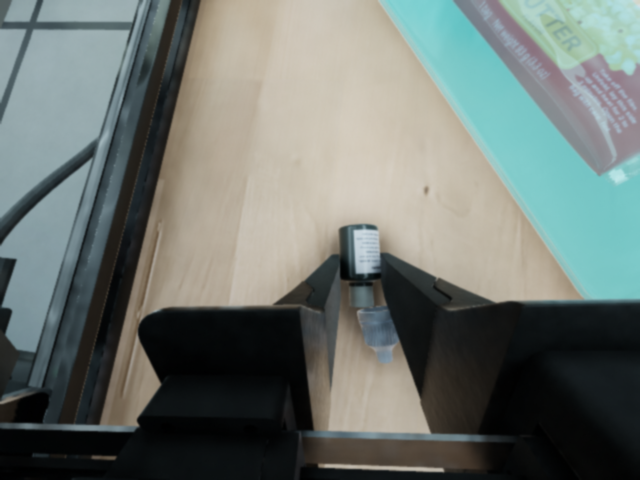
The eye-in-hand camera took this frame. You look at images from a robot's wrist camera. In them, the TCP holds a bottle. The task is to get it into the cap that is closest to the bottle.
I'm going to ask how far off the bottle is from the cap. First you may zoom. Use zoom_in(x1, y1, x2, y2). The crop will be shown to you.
zoom_in(280, 230, 390, 340)
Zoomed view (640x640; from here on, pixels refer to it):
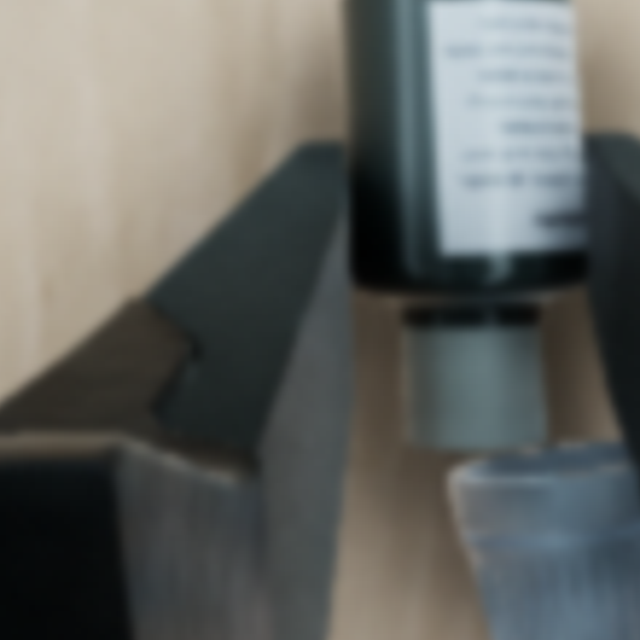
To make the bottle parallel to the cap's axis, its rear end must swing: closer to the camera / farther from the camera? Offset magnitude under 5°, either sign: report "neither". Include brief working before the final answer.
If it were straight, the bottle would be seen about 83° from end-on
It's seen about 81° from end-on
Its rear end leans 83 - 81 = 2° closer to the camera, so its leading end points farther from the camera
Answer: neither
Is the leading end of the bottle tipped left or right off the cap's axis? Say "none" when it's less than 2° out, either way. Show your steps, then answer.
Leading end at (475, 439)
30 mm back along its center line: (455, 58)
If it were straight, that would be at (412, 64)
The difference has a component of 44.2 px right
At about 12.4 px/mm, that's 44.2 / 12.4 = 3.6 mm
Its rear end leans asin(3.6 / 30) = 7° that way, so its leading end points left
Answer: Left
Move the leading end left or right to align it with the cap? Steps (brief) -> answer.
Leading end at (475, 439), cap at (559, 460)
Gap along the axis ≈ 2.1 mm
Pushed straight in, it lands at (480, 467)
Its miss has a component of 79.1 px left
Scale that way ≈ 13.19 px/mm
Offset = 79.1 / 13.19 = 6.0 mm
Answer: Right
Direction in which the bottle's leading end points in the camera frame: [0.03, 0.99, -0.13]
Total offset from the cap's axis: 6.2 mm
